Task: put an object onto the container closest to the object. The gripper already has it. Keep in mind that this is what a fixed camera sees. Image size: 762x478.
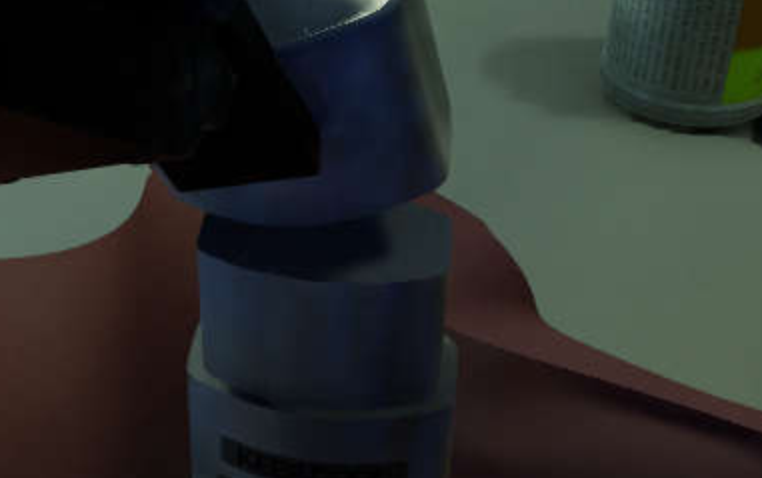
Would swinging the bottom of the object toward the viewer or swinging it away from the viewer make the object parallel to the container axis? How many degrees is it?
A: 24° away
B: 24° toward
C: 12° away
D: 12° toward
B
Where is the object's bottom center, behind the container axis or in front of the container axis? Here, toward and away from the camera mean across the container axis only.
behind
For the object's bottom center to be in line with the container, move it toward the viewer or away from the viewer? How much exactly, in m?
toward, 0.0053 m
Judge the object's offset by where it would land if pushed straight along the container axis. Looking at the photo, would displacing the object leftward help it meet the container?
No
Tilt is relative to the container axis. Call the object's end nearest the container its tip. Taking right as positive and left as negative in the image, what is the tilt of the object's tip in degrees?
13°
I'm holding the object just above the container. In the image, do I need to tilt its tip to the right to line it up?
No
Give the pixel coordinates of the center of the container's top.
(323, 231)
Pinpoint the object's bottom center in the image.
(305, 145)
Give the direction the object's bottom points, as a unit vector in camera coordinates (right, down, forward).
[0.37, 0.53, 0.76]
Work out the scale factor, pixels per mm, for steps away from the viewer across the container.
3.7
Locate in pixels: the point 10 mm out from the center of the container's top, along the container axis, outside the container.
(324, 181)
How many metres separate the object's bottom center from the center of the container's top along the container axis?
0.0132 m
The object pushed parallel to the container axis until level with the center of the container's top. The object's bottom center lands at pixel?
(304, 212)
